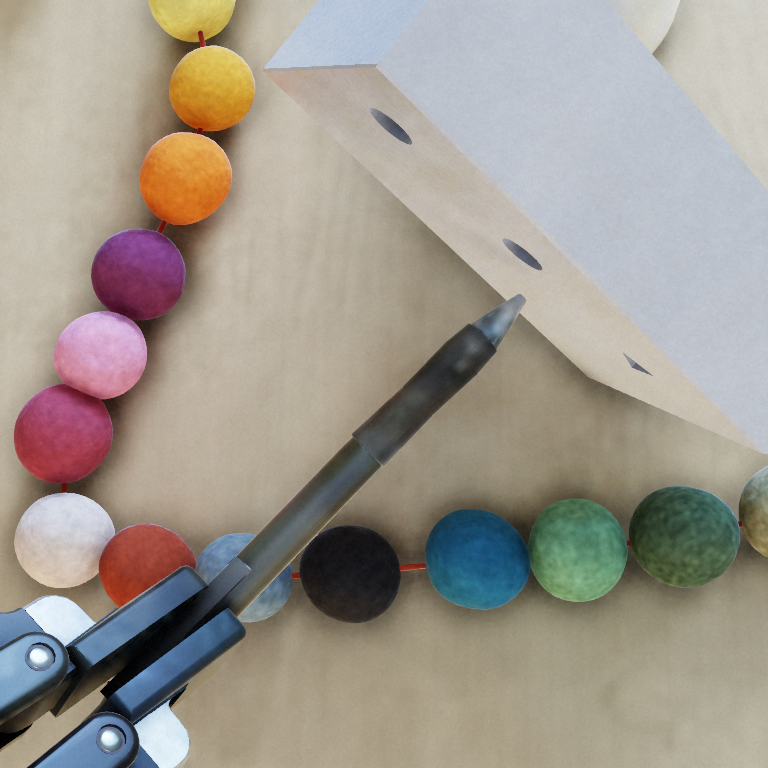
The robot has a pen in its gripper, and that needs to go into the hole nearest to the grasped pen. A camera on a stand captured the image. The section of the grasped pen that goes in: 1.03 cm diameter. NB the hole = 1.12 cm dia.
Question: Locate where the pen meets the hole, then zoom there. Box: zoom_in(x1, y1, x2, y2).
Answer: zoom_in(400, 240, 640, 480)
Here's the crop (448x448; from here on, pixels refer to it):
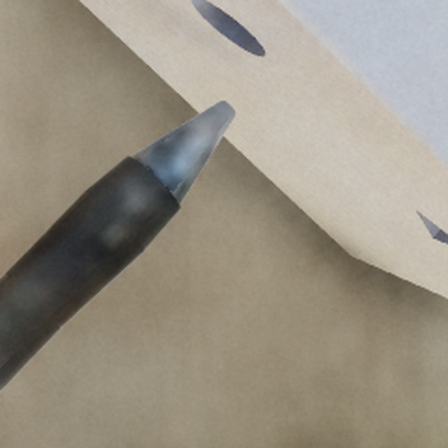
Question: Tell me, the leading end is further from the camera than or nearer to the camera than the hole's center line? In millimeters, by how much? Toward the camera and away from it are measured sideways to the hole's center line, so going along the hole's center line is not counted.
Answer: 8 mm further
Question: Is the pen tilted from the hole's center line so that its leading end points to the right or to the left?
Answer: Right
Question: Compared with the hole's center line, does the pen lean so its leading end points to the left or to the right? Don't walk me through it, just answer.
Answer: Right
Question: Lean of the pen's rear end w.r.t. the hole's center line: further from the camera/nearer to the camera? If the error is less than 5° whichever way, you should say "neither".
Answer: neither
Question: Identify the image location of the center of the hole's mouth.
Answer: (228, 26)
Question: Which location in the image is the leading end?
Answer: (229, 106)
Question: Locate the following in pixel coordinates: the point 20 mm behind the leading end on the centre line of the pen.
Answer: (115, 222)
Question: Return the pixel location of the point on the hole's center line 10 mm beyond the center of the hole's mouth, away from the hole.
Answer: (176, 92)
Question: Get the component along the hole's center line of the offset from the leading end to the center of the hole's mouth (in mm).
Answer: 6
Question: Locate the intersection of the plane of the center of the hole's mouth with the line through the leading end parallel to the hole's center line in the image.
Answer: (259, 68)
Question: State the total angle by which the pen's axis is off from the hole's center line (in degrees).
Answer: 6
